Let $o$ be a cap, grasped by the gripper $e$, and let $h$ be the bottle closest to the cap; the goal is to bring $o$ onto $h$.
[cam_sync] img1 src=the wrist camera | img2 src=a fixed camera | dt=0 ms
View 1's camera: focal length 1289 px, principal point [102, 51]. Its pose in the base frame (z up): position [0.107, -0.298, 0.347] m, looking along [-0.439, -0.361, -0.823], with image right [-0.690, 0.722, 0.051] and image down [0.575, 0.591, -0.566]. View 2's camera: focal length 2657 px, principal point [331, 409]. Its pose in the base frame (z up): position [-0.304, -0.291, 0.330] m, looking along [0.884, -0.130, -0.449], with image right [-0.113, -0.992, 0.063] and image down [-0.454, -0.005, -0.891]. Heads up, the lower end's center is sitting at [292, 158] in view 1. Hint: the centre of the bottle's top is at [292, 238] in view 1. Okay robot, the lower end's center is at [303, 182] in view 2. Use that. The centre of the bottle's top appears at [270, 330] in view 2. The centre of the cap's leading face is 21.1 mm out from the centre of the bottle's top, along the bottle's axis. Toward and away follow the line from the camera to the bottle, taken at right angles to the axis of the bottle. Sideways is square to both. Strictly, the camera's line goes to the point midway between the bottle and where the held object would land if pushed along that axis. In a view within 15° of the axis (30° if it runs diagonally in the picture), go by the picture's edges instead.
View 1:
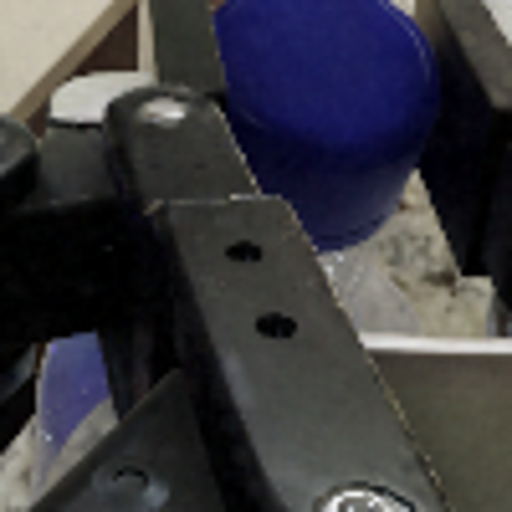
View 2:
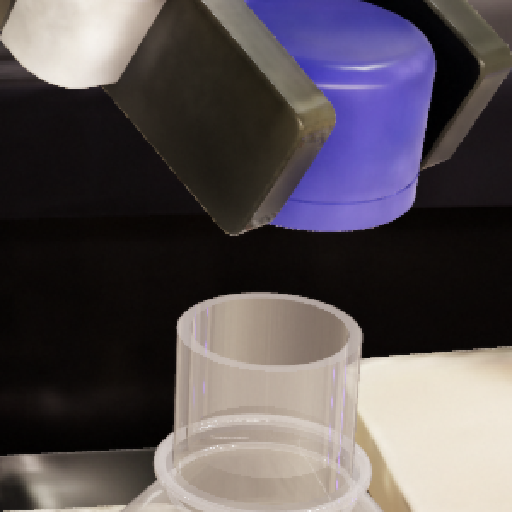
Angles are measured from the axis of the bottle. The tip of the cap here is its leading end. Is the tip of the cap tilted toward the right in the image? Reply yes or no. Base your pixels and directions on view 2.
no
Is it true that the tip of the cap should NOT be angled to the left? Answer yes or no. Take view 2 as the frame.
yes
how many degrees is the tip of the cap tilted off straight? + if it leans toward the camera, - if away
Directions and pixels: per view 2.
-3°
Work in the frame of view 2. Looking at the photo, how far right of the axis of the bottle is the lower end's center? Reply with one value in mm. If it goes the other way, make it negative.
3.3
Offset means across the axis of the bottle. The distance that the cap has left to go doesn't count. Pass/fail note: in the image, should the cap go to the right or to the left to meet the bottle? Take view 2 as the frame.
To the left
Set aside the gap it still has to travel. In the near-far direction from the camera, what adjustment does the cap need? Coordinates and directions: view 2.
Move it nearer the camera.
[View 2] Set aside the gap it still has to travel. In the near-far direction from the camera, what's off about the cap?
It's too far from the camera.
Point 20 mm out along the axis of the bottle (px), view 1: [318, 172]
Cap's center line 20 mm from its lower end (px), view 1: [319, 66]
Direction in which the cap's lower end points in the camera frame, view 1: [-0.05, 0.63, 0.78]
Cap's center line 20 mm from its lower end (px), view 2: [321, 42]
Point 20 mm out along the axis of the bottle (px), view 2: [278, 194]
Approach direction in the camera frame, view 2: [-0.06, 0.89, 0.45]
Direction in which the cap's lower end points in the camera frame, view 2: [-0.12, 0.86, 0.49]
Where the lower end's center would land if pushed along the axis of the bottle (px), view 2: [294, 326]
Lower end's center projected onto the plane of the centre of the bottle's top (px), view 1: [268, 229]
